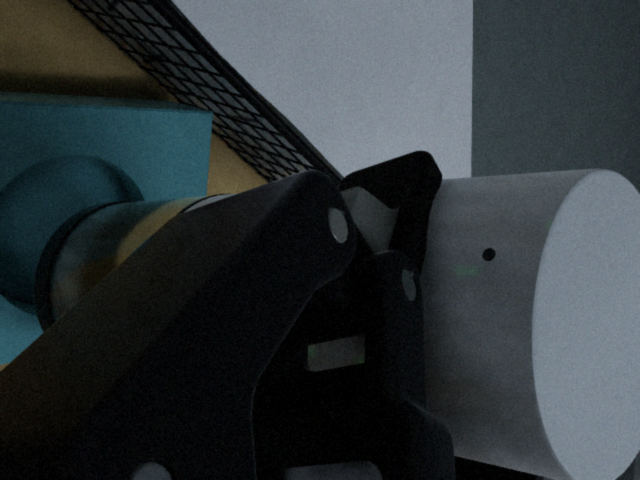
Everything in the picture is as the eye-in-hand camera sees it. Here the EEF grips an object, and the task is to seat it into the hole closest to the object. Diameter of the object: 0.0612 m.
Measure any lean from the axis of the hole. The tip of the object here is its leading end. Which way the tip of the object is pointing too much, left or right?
It points too much to the left.

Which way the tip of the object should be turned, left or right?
It should be turned to the right.

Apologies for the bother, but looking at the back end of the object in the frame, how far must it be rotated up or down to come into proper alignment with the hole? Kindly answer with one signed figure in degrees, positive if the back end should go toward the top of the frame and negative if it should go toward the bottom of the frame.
-15°

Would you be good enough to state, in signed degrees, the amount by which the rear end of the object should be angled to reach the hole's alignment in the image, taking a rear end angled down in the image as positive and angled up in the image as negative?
+15°

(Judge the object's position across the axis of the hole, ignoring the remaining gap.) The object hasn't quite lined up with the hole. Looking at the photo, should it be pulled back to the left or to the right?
It should be pulled back to the left.

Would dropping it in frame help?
No
